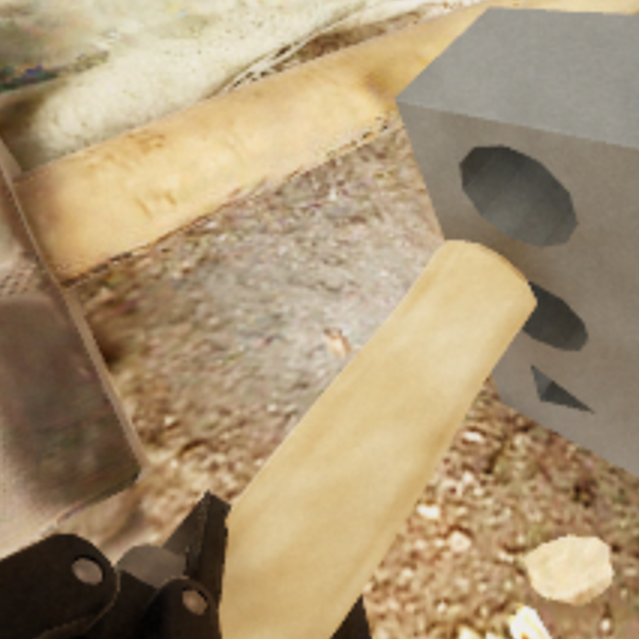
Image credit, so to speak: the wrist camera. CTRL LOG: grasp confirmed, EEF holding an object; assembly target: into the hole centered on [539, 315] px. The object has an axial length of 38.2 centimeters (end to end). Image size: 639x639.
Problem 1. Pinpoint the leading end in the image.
[489, 272]

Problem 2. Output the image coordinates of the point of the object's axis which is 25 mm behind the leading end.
[441, 341]

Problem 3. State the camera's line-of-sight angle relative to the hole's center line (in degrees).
63

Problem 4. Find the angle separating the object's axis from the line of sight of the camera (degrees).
67

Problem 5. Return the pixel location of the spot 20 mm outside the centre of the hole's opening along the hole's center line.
[506, 362]

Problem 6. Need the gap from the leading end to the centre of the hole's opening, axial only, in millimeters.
9.6

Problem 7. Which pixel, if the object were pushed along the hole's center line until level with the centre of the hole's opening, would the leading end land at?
[507, 249]

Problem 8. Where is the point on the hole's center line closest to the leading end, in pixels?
[523, 337]

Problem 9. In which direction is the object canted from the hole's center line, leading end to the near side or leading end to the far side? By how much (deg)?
4 deg to the near side

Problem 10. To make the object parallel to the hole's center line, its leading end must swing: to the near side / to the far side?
Far side

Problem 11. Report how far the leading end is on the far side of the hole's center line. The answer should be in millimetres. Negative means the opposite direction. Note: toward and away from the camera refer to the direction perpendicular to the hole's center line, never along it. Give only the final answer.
-23.3

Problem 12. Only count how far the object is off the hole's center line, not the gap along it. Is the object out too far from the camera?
No

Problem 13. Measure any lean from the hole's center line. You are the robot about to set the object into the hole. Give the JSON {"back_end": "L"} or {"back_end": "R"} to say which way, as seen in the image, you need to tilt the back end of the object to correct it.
{"back_end": "L"}

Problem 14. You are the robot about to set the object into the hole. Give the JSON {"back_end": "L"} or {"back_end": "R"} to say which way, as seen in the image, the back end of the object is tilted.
{"back_end": "R"}
